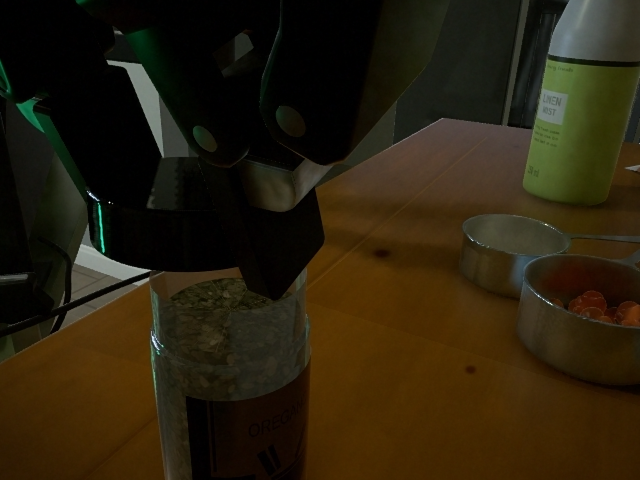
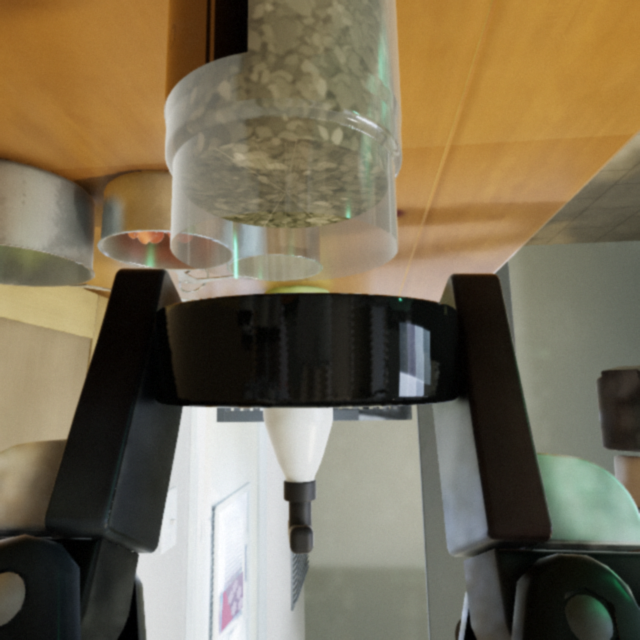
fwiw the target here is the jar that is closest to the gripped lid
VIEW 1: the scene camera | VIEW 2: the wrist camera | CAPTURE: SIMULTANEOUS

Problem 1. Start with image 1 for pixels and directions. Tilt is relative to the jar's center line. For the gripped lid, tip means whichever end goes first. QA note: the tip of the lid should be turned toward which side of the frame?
Right
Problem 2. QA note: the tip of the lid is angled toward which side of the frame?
Left
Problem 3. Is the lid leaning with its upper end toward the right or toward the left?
Its upper end is leaning toward the right.
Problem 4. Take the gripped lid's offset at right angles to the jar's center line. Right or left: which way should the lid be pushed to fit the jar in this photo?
It should be pushed to the right.
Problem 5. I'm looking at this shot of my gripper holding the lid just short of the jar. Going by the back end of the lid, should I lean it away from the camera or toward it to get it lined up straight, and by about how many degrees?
Toward the camera, 2°
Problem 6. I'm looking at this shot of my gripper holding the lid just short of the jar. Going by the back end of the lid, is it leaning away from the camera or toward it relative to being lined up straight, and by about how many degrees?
Away from the camera, 2°
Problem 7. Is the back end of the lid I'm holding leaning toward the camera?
No.
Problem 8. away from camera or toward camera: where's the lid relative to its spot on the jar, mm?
toward camera, 2.9 mm
